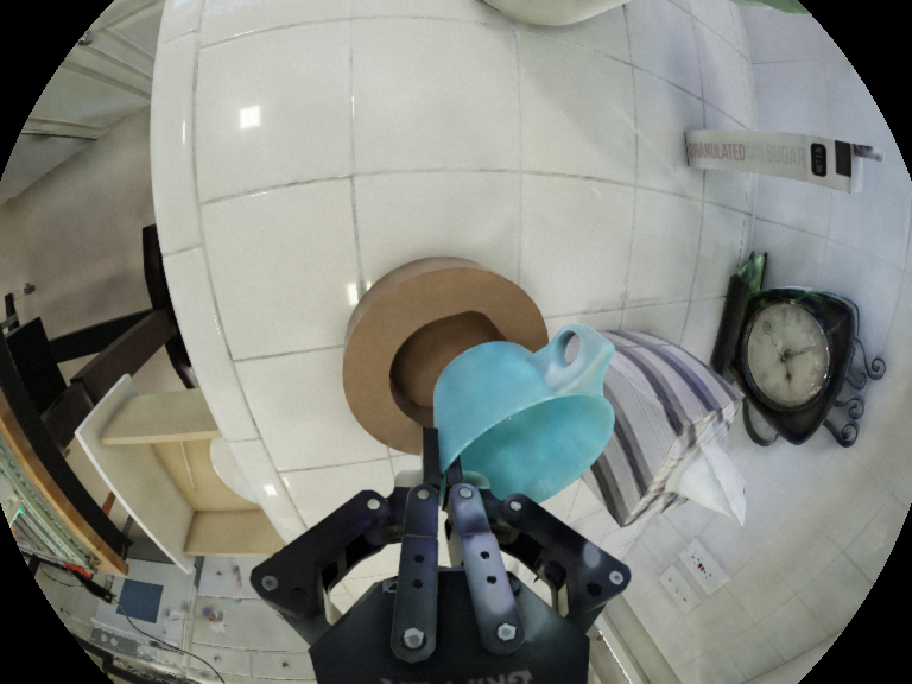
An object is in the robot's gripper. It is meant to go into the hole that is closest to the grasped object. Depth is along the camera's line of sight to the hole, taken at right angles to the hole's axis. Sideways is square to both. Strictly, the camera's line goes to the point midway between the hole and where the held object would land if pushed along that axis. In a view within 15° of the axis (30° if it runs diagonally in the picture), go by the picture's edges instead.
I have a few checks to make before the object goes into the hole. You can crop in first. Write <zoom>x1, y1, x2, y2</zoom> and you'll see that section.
<zoom>330, 260, 630, 560</zoom>
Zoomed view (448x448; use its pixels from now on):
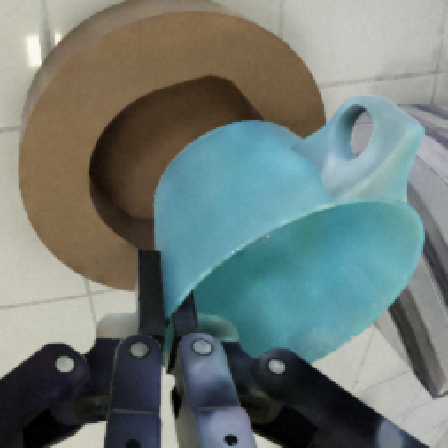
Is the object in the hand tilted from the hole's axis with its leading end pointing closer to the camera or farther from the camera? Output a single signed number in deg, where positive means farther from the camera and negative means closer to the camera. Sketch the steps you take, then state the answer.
Leading end at (231, 187)
50 mm back along its center line: (284, 276)
If it were straight, that would be at (282, 262)
The difference has a component of 13.6 px farther from the camera
At about 1.85 px/mm, that's 13.6 / 1.85 = 7.4 mm
Its tail end leans asin(7.4 / 50) = 9° that way, so its leading end points closer to the camera
Answer: -9
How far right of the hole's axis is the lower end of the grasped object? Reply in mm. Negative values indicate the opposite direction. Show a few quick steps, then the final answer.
Leading end at (231, 187), hole at (184, 173)
Gap along the axis ≈ 13.9 mm
Pushed straight in, it lands at (220, 171)
Its miss has a component of 31.9 px right
Scale that way ≈ 2.31 px/mm
Offset = 31.9 / 2.31 = 13.8 mm
Answer: 13.8
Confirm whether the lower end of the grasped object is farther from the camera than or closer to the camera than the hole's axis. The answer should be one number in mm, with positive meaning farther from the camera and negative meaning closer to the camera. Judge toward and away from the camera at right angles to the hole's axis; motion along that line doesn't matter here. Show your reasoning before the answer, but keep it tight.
Leading end at (231, 187), hole at (184, 173)
Gap along the axis ≈ 13.9 mm
Pushed straight in, it lands at (220, 171)
Its miss has a component of 16.9 px farther from the camera
Scale that way ≈ 1.88 px/mm
Offset = 16.9 / 1.88 = 9.0 mm
Answer: 9.0
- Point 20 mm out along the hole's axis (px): (198, 198)
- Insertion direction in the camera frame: [-0.28, -0.41, 0.87]
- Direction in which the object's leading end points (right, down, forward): [-0.31, -0.53, 0.79]
